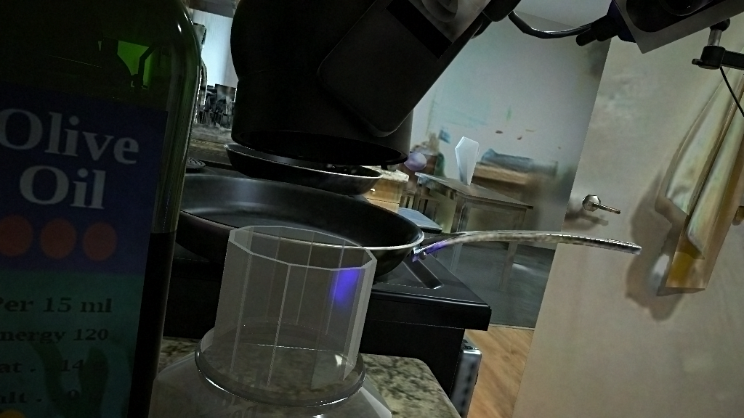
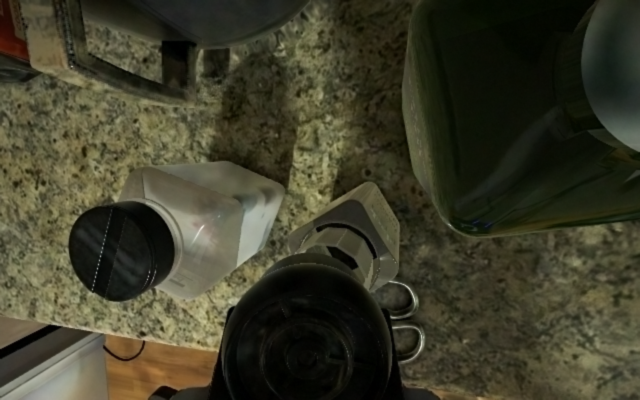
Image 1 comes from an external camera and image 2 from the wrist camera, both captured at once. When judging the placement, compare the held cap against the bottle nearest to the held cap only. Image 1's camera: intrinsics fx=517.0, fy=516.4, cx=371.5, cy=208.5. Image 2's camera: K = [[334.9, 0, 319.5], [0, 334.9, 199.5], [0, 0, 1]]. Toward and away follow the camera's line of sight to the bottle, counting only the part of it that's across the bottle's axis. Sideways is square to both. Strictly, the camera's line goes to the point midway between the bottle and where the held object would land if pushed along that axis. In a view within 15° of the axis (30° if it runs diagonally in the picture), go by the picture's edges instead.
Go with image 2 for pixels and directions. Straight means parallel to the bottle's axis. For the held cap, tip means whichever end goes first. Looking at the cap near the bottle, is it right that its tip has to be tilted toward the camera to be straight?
Yes
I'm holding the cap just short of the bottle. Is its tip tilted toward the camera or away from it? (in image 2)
Away from the camera.
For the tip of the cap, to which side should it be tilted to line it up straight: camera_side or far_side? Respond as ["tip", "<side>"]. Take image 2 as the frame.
["tip", "camera_side"]
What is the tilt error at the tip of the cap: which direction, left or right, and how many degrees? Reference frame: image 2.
Left, 11.1°
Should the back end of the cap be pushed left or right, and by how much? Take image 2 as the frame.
Left, 11.1°
